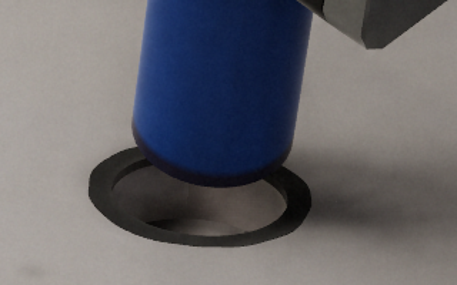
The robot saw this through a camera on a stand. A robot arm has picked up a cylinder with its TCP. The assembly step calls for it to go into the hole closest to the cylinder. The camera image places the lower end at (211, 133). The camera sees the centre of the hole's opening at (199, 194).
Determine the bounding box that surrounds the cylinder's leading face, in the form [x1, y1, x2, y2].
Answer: [131, 76, 292, 191]

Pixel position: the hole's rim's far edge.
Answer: (203, 153)

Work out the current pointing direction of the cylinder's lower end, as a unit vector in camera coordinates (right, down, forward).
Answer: [-0.12, 0.66, 0.74]

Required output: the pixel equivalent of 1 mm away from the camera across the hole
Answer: 4.8

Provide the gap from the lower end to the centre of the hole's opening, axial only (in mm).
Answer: 6 mm

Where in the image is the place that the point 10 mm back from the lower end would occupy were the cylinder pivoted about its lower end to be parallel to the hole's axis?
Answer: (220, 41)

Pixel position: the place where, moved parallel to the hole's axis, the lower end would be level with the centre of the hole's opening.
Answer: (207, 184)

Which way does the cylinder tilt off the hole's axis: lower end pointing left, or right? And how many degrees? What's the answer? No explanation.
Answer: Left, 2°

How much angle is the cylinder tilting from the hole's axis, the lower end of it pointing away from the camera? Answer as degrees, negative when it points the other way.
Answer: 17

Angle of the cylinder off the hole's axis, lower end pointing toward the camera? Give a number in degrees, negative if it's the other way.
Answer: -17

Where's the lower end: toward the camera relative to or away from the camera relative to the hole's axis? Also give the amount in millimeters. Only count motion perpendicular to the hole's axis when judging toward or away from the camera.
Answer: Away, 2 mm

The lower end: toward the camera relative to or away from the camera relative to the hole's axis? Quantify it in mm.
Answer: Away, 2 mm
